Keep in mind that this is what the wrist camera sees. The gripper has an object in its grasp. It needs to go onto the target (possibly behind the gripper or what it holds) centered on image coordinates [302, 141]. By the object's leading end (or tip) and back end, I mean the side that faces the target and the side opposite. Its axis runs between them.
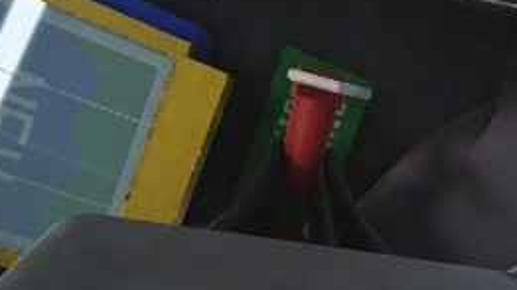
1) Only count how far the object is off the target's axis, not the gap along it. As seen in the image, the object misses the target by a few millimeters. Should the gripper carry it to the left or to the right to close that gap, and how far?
To the right, 4.9 mm
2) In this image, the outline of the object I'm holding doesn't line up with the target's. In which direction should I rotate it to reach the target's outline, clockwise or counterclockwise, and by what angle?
Clockwise, 8°.
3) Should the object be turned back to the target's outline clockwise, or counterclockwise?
clockwise
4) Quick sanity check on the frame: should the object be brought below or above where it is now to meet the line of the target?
Above
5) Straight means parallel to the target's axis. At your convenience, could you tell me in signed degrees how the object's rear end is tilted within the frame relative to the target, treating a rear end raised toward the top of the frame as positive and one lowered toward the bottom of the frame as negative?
-8°
